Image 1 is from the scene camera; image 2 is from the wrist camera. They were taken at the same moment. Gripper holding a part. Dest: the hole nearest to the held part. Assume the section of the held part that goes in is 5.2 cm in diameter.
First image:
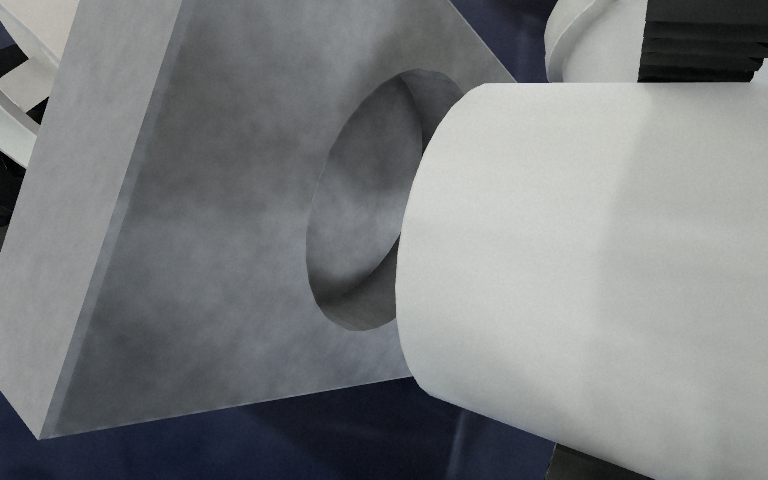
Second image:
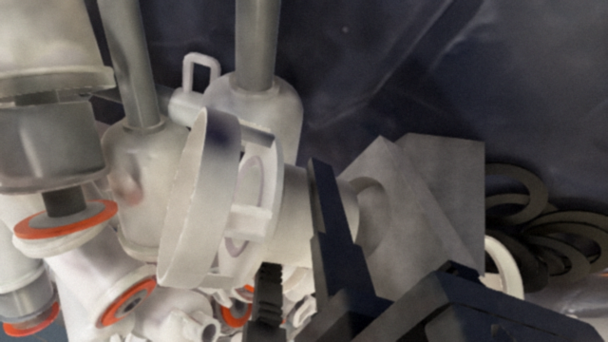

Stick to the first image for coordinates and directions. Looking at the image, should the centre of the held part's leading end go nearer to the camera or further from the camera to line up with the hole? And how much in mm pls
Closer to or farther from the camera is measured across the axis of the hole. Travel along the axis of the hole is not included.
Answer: Further, 13 mm
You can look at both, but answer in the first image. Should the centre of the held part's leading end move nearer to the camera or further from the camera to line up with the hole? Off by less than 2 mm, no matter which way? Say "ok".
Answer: Further
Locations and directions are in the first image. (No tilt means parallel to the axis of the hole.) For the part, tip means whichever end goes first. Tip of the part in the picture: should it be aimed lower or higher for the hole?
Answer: higher
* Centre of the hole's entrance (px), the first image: (404, 207)
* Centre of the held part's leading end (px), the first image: (478, 243)
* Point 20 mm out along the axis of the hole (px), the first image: (486, 237)
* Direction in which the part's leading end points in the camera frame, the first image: [-0.82, -0.16, 0.54]
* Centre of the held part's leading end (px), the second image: (331, 223)
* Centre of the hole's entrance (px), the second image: (353, 218)
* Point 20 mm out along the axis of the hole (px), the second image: (330, 209)
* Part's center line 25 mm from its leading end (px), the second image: (293, 215)
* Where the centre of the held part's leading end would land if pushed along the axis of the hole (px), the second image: (361, 234)
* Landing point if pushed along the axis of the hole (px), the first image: (368, 202)
